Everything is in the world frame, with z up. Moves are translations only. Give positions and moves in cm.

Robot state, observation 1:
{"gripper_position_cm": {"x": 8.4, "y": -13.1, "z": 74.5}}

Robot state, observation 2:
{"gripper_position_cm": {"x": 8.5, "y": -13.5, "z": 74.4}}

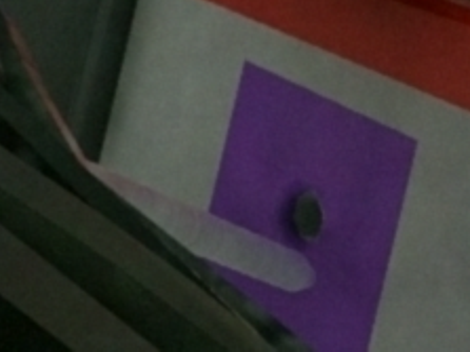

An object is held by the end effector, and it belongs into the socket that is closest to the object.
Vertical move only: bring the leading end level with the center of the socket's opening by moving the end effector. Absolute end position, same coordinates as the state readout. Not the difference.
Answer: {"x": 8.5, "y": -13.5, "z": 73.8}
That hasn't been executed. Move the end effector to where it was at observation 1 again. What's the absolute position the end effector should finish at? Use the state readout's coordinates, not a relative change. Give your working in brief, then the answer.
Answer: Now at {"x": 8.5, "y": -13.5, "z": 74.4}
Move by {"x": -0.1, "y": 0.4, "z": 0.1}
x: 8.5 - 0.1 = 8.4
y: -13.5 + 0.4 = -13.1
z: 74.4 + 0.1 = 74.5
=> {"x": 8.4, "y": -13.1, "z": 74.5}
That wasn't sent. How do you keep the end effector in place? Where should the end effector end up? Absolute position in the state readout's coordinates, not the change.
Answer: {"x": 8.5, "y": -13.5, "z": 74.4}
